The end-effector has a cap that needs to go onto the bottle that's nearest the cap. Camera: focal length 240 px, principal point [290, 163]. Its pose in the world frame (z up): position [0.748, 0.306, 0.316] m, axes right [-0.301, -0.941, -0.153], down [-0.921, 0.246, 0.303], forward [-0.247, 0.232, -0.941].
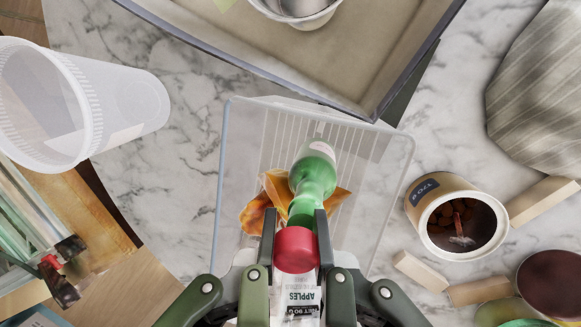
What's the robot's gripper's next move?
Swing the cap's tail end 9.1° to the left and 16.7° nearer to the camera, pivoting on its leading end. Move the cap 3.2 mm to the right and 1.7 mm further from the camera. Then slide it straight on.
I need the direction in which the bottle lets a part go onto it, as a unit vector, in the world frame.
[0.00, 0.00, -1.00]
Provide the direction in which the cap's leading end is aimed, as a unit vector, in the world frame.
[0.33, 0.01, -0.95]
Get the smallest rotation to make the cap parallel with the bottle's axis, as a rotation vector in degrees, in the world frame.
[-1, 19, 0]
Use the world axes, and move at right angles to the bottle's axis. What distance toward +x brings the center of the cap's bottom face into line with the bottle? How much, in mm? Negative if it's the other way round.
-2.9
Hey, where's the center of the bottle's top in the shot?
[303, 228]
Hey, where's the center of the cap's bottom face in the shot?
[295, 239]
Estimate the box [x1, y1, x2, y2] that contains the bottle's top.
[286, 213, 320, 242]
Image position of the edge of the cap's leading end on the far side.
[291, 252]
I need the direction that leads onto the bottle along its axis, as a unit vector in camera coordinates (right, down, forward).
[0.15, -0.30, 0.94]
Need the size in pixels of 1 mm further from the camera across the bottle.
1.4
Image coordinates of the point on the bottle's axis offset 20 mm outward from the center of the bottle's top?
[299, 248]
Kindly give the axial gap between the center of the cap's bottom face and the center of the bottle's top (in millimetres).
15.3 mm
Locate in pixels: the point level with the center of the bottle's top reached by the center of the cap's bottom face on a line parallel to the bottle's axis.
[298, 225]
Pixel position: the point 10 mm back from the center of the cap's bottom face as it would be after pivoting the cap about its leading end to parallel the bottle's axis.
[292, 251]
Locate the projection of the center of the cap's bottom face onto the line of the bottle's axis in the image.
[300, 243]
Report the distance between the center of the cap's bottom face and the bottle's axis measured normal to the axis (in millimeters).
3.6 mm
